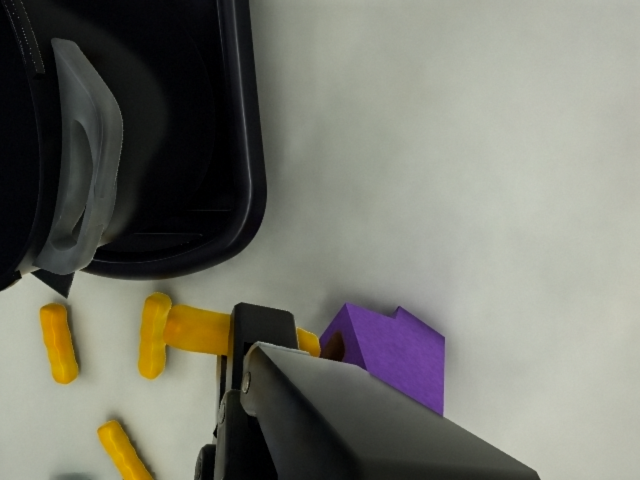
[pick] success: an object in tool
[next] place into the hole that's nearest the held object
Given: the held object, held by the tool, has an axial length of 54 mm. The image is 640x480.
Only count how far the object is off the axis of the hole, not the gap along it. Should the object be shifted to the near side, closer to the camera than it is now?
No
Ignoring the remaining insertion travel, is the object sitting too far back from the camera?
No.
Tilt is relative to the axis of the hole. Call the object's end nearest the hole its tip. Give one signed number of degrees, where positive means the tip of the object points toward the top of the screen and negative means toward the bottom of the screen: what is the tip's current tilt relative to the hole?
4.3
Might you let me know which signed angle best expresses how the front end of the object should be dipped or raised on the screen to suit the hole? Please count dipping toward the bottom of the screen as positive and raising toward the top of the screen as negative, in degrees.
+4.3°
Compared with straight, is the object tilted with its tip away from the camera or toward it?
It's tilted with its tip toward the camera.
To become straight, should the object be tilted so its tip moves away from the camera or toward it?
It should be tilted so its tip moves away from the camera.
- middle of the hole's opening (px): (333, 353)
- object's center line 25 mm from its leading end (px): (250, 340)
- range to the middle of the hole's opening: 16.6 cm
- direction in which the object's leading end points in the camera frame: [0.91, 0.27, 0.33]
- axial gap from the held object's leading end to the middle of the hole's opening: 10.3 mm
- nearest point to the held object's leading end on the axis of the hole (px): (310, 346)
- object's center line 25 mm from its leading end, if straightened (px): (254, 335)
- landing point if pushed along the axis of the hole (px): (339, 359)
